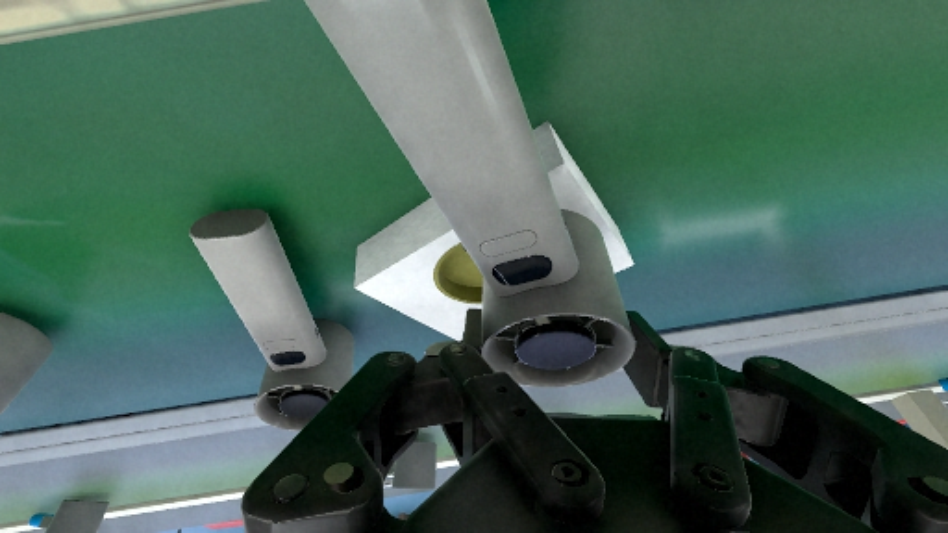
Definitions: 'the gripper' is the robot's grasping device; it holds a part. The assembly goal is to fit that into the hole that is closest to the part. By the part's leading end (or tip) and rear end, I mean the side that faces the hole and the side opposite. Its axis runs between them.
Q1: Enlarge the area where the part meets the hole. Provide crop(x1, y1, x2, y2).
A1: crop(340, 10, 740, 410)
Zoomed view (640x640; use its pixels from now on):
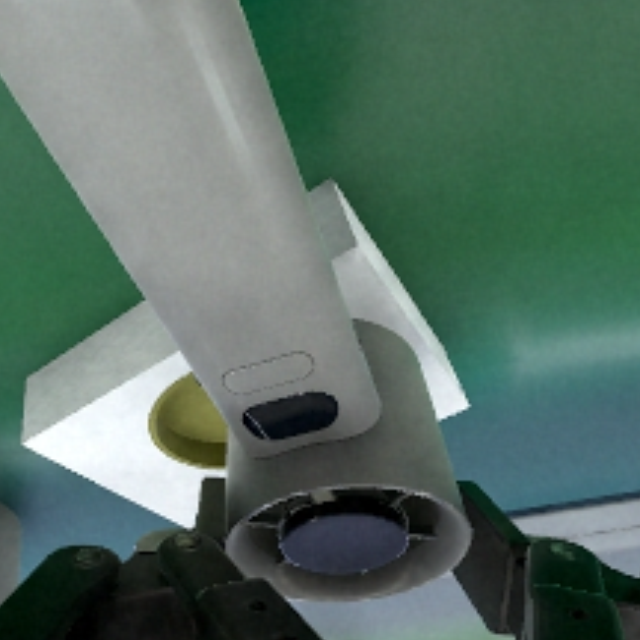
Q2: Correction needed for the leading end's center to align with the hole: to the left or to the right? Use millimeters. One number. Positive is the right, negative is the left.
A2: -26.7
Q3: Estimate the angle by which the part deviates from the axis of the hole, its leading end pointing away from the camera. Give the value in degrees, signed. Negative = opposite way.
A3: 5
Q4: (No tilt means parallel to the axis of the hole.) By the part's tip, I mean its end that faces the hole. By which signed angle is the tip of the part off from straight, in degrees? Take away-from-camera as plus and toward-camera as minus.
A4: +5°
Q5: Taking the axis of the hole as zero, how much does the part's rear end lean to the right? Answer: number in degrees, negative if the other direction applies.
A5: -7
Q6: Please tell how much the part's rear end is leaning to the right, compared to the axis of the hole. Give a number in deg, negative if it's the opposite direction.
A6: -7
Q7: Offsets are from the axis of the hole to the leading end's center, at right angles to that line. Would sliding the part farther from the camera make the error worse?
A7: No
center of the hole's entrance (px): [242, 419]
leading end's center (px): [323, 386]
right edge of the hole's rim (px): [328, 400]
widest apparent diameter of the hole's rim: 175 px
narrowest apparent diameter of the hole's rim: 102 px
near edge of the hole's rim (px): [224, 365]
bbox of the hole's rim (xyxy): [155, 361, 328, 466]
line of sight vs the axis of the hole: 54 deg
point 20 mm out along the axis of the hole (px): [251, 471]
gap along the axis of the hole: 8.9 mm
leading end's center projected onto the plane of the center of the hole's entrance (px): [316, 363]
